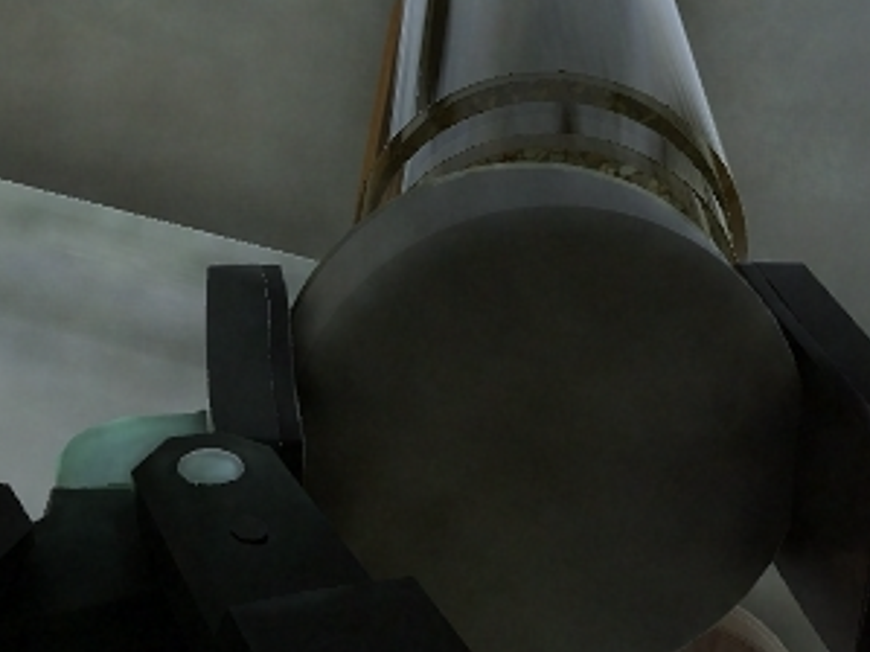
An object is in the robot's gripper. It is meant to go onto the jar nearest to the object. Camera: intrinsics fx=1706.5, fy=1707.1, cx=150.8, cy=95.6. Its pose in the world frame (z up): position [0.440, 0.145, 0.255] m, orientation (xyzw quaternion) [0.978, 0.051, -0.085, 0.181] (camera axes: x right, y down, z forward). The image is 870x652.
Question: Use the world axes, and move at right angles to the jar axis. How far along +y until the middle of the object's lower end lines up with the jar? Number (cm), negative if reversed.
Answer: -0.3

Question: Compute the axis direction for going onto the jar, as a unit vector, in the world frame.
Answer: [0.00, 0.00, -1.00]

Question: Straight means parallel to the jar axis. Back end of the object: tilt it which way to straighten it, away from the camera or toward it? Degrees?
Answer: Away from the camera, 6°

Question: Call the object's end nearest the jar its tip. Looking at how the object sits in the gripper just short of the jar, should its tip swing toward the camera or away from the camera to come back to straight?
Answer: Its tip should swing 6° toward the camera.

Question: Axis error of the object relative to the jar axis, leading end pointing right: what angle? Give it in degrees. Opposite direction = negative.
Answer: -11

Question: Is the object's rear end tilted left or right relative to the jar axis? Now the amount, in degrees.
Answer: 11° right

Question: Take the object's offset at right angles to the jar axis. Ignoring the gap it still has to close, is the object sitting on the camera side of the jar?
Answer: Yes

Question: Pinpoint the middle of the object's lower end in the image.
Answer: (515, 396)

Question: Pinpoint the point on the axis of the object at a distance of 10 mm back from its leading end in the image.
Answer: (538, 442)

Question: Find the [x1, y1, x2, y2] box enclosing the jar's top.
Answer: [361, 132, 744, 467]

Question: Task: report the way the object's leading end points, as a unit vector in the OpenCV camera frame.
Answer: [0.01, -0.23, 0.97]

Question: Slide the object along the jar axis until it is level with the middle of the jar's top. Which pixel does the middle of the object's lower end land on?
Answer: (512, 278)

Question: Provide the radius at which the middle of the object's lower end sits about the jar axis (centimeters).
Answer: 0.5
